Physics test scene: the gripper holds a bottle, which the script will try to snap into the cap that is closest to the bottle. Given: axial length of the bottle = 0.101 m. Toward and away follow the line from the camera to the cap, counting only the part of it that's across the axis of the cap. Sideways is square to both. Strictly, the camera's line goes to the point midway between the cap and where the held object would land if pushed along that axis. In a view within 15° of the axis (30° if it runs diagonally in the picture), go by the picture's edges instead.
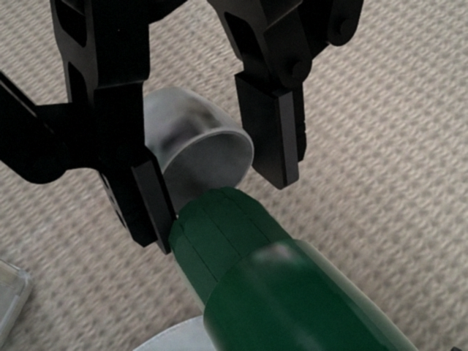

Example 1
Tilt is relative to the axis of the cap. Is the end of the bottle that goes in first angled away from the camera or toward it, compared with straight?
away

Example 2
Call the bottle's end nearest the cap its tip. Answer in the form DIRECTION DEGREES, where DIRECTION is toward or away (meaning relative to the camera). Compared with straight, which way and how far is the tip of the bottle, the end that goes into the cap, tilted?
away 11

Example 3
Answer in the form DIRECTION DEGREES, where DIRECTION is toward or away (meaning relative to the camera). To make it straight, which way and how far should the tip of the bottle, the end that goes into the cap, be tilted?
toward 11

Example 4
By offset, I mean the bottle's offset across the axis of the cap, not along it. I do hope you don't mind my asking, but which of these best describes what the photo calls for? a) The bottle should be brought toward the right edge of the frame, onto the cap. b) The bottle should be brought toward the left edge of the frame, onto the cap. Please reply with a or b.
a

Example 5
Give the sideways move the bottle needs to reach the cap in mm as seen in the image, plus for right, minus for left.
+9.0 mm
